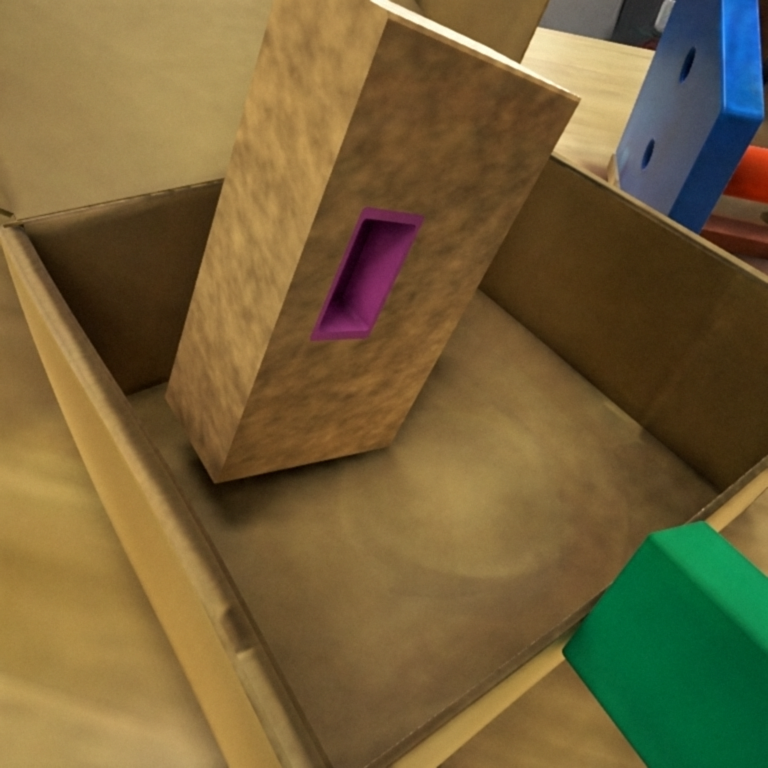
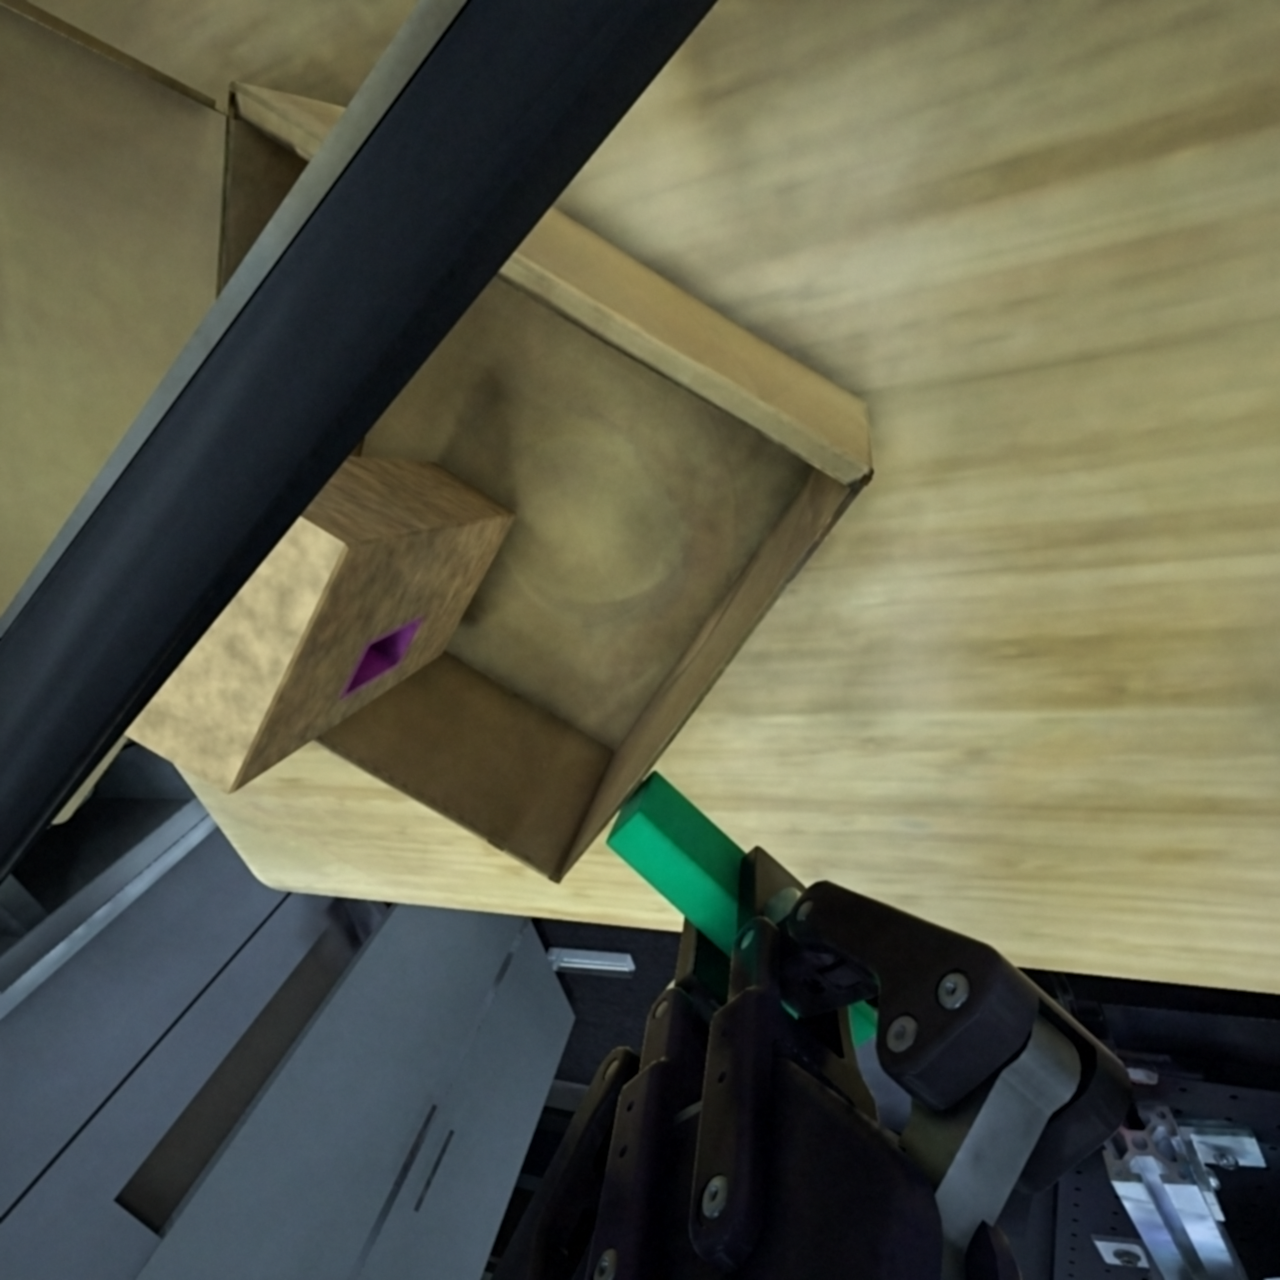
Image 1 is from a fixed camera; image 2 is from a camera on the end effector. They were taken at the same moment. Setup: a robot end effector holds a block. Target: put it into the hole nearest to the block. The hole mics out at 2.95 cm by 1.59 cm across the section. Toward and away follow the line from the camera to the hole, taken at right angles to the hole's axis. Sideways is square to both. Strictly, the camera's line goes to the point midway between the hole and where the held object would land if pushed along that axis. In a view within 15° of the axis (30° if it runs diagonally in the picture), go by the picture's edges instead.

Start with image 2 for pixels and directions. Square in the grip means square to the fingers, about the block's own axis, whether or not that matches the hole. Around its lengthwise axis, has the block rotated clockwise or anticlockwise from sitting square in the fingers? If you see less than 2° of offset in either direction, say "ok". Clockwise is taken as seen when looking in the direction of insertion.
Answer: ok
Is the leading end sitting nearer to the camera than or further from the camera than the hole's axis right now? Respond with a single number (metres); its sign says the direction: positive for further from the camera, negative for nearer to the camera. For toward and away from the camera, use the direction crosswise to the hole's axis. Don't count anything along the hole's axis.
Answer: 0.0048
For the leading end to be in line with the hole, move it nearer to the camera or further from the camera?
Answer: nearer
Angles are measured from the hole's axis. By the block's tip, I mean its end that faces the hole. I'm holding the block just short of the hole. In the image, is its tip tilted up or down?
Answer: Up
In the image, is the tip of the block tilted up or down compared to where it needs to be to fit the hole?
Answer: up
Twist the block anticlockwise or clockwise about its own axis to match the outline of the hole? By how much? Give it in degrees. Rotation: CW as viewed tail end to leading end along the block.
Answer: 2° clockwise
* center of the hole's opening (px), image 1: (366,279)
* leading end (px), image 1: (628,586)
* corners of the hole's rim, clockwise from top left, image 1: (364,218), (417,225), (367,330), (316,332)
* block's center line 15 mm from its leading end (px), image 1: (705,670)
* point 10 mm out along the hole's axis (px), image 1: (390,304)
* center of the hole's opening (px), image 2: (384,655)
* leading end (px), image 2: (630,803)
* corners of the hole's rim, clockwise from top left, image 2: (370,645), (419,620), (397,663), (345,694)
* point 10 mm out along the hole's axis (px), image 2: (415,673)
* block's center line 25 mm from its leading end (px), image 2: (693,860)
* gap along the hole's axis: 0.0826 m
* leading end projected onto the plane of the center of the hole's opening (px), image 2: (388,657)
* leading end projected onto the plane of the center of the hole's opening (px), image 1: (351,295)
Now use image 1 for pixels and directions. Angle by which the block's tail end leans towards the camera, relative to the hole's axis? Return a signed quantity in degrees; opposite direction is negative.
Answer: 11
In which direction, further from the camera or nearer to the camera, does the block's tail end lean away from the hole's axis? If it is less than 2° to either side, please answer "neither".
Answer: nearer
